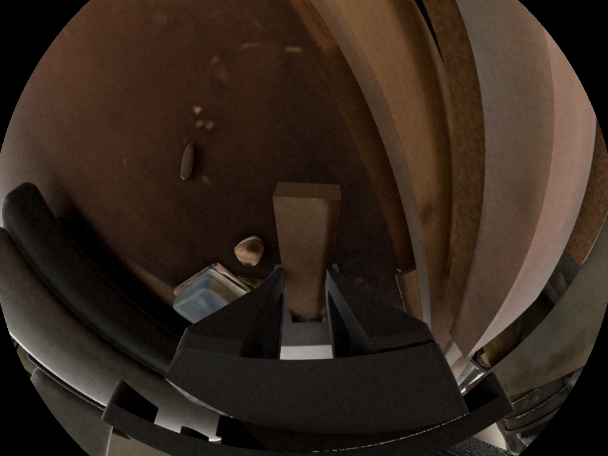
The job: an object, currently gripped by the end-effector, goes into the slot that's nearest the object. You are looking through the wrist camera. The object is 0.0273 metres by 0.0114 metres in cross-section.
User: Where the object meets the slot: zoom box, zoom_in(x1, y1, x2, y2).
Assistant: zoom_in(190, 180, 360, 350)
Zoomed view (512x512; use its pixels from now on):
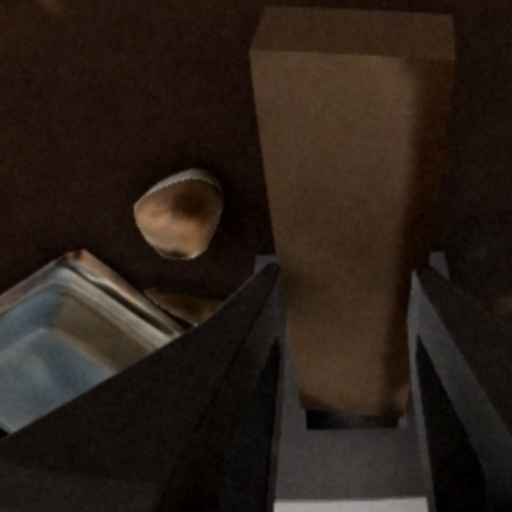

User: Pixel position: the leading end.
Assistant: [354, 394]

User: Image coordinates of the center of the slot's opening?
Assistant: [354, 410]

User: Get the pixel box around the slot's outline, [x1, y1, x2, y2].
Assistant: [303, 391, 407, 430]

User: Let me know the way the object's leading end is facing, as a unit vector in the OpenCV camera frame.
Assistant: [0.01, 0.73, 0.68]

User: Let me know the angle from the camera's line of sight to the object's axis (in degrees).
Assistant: 25 degrees

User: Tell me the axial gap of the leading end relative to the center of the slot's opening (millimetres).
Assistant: 9.0 mm

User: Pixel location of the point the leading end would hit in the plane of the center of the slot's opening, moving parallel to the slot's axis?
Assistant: [353, 412]

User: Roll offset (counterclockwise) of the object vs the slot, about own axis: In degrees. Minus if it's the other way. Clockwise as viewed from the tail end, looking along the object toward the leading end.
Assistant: -8

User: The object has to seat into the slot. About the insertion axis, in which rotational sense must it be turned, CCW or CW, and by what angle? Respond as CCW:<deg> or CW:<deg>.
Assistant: CCW:8

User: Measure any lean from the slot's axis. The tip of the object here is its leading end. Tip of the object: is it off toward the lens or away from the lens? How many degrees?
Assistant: Away from the lens, 9°

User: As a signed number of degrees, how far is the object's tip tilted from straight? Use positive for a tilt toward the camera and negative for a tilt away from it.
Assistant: -9°

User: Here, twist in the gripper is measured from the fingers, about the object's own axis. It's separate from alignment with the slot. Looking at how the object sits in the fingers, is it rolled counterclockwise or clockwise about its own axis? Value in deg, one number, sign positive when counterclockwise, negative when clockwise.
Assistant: -7
